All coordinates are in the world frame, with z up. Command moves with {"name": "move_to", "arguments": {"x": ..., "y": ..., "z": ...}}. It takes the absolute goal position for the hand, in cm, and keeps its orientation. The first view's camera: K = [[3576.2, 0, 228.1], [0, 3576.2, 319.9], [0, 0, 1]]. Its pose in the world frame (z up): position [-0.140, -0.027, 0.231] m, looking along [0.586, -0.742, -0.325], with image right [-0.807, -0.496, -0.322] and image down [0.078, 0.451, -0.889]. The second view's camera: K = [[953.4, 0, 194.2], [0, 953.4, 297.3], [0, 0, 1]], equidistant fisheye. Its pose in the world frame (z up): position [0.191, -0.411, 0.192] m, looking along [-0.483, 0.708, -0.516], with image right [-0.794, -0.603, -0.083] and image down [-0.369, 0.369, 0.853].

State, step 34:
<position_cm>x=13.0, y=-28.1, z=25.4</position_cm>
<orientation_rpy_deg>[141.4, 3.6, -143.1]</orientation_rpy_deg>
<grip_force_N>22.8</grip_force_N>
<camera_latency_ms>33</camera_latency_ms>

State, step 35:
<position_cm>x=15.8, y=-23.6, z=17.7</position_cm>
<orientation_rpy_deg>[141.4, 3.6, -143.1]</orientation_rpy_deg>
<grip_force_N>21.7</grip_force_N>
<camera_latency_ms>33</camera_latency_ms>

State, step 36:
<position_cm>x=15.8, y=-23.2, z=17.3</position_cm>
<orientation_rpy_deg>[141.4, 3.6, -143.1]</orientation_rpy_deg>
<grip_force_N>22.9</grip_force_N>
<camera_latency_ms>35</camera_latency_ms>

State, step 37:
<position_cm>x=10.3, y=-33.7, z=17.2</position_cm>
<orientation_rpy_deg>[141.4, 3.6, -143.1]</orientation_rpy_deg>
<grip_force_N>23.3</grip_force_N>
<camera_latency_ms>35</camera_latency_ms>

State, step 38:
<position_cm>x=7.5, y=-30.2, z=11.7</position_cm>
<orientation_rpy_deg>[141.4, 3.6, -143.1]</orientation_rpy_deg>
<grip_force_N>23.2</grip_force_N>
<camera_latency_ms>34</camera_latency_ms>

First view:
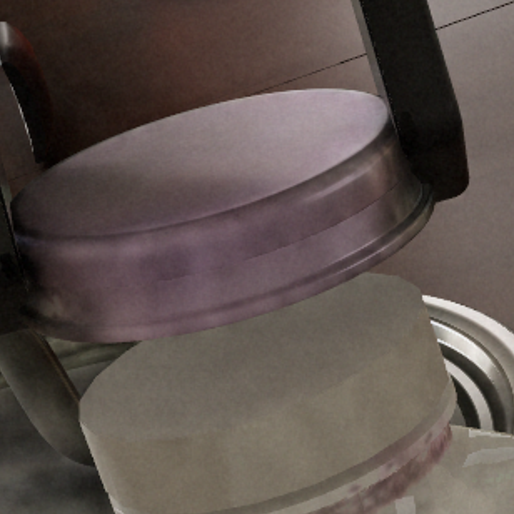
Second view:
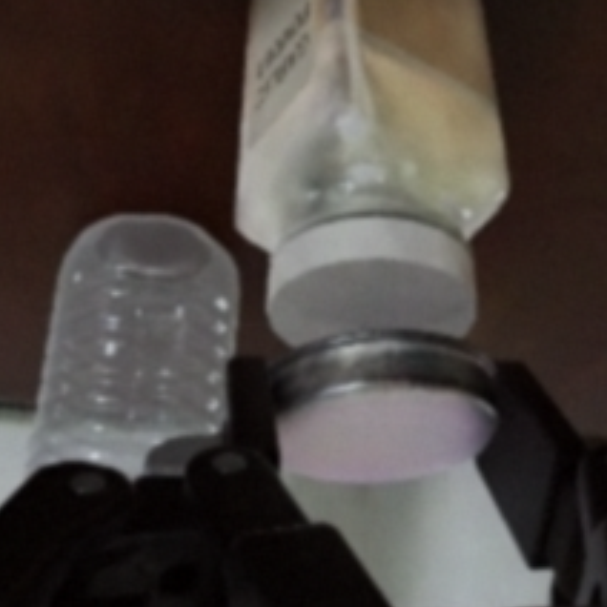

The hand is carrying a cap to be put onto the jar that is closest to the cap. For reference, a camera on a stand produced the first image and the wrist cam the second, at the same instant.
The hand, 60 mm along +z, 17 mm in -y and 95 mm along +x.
{"name": "move_to", "arguments": {"x": 17.0, "y": -31.9, "z": 17.7}}

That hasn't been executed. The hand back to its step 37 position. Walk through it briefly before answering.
Now at x=7.5, y=-30.2, z=11.7
Move by x=2.8, y=-3.5, z=5.5
x: 7.5 + 2.8 = 10.3
y: -30.2 - 3.5 = -33.7
z: 11.7 + 5.5 = 17.2
Answer: {"name": "move_to", "arguments": {"x": 10.3, "y": -33.7, "z": 17.2}}
